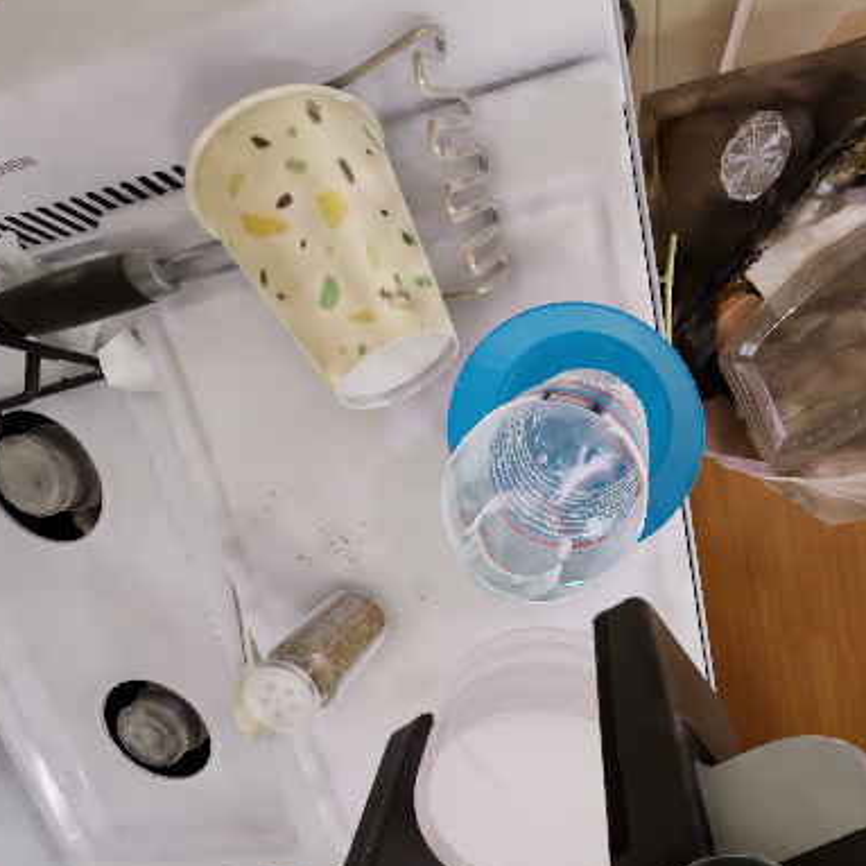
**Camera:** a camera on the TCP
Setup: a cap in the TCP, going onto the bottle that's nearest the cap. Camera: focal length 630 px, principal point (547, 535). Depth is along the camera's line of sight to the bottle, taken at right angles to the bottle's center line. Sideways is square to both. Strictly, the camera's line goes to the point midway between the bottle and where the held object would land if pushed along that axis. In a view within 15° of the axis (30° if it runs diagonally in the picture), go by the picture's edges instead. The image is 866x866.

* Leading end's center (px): (547, 726)
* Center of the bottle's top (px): (511, 556)
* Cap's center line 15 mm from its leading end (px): (539, 818)
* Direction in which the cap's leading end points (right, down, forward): [0.06, -0.35, 0.93]
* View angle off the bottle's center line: 24°
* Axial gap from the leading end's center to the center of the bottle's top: 71.0 mm
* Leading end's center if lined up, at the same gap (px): (401, 747)
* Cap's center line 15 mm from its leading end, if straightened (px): (524, 814)
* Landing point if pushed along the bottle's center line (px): (594, 538)
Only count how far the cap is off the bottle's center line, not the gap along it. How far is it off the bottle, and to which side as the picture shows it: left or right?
16.3 mm to the right
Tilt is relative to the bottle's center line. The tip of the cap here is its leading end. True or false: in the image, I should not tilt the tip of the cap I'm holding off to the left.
True
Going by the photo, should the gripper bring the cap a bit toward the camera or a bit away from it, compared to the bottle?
A bit away from the camera, 12.3 mm.
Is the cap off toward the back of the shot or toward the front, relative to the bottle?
Toward the front
